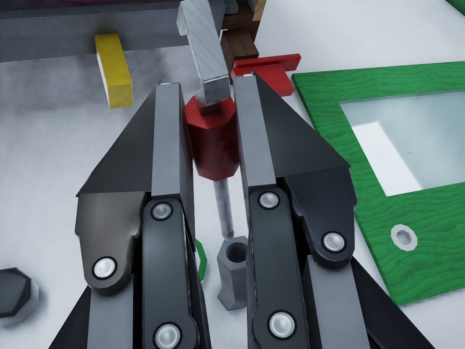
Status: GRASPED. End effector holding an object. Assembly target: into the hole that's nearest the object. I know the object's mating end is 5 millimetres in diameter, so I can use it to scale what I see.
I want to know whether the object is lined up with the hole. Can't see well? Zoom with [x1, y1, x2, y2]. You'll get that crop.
[170, 190, 280, 300]
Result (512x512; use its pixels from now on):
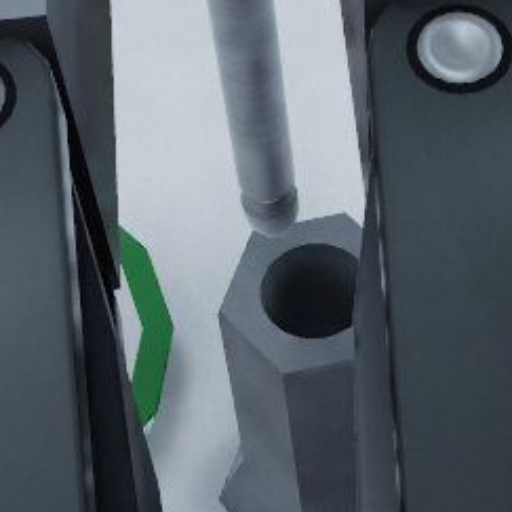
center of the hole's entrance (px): [315, 290]
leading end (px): [273, 227]
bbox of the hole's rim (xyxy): [260, 243, 370, 338]
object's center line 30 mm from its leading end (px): [245, 39]
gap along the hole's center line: 11.0 mm
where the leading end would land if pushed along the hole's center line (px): [282, 296]
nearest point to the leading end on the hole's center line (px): [307, 221]

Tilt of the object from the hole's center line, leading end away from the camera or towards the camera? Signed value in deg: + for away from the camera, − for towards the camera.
+7

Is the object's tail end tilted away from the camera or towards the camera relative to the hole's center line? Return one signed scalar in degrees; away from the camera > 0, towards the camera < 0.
-7

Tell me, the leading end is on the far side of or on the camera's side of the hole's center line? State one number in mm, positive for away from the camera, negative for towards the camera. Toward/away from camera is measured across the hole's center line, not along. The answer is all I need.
-0.2

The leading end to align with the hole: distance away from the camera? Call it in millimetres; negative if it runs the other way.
+0.2

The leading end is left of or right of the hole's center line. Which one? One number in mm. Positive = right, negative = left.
-3.1
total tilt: 7°
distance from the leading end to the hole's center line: 3.1 mm
